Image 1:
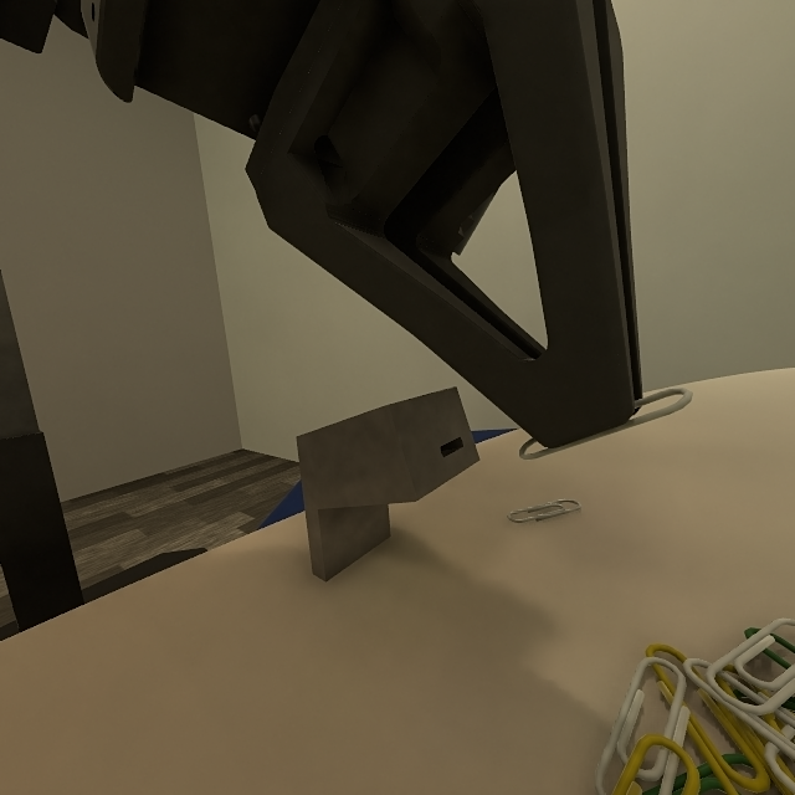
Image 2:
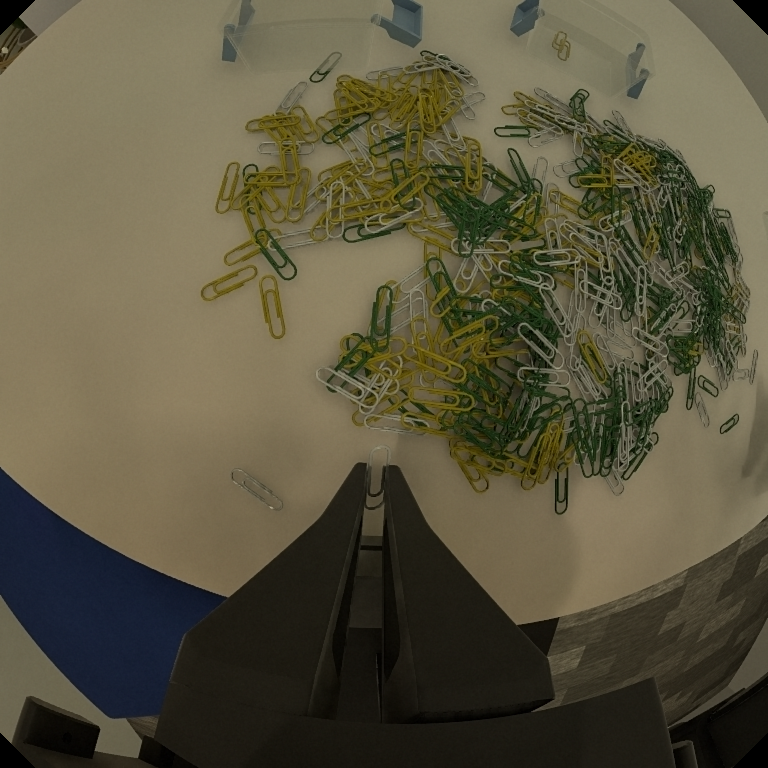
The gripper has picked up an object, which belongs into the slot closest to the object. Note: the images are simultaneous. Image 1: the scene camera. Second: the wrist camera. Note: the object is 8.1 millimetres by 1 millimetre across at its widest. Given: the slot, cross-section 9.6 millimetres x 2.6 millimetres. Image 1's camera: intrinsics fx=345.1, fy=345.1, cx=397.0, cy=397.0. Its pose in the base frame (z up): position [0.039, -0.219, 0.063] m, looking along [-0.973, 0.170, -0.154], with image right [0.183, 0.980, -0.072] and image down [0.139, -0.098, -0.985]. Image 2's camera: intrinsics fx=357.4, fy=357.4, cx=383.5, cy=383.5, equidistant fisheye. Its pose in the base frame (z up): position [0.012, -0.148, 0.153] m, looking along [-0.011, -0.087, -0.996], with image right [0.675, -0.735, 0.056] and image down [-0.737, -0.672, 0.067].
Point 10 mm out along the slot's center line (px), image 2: (370, 528)
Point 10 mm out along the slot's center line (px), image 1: (489, 439)
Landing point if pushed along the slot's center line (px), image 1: (455, 462)

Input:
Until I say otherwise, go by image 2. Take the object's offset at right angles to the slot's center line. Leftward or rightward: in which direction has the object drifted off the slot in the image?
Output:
Rightward

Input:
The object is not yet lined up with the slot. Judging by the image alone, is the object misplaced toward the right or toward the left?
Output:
Toward the right
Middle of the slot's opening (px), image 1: (452, 446)

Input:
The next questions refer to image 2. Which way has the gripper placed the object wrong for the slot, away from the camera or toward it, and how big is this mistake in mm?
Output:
Away from the camera, 3.7 mm.

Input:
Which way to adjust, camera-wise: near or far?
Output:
Near.

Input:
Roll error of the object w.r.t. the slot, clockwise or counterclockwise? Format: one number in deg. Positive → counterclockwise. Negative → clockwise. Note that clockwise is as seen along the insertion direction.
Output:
18

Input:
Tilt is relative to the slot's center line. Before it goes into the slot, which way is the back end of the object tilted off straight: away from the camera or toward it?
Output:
The back end is tilted 10° toward the camera.

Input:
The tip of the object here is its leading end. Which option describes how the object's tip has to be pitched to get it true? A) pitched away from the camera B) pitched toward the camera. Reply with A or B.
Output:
B

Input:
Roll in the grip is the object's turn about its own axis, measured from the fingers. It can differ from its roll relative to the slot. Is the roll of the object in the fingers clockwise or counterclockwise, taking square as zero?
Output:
Counterclockwise
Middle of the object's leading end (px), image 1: (519, 452)
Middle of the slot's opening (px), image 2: (369, 547)
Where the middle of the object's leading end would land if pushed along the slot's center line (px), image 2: (371, 540)
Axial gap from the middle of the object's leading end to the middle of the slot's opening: 15.8 mm
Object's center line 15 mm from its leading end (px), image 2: (376, 479)
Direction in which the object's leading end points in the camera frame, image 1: [-0.65, 0.41, 0.64]
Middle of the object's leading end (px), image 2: (374, 509)
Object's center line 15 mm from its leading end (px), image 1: (594, 425)

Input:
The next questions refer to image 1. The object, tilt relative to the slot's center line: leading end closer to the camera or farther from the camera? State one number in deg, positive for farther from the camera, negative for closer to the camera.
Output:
1
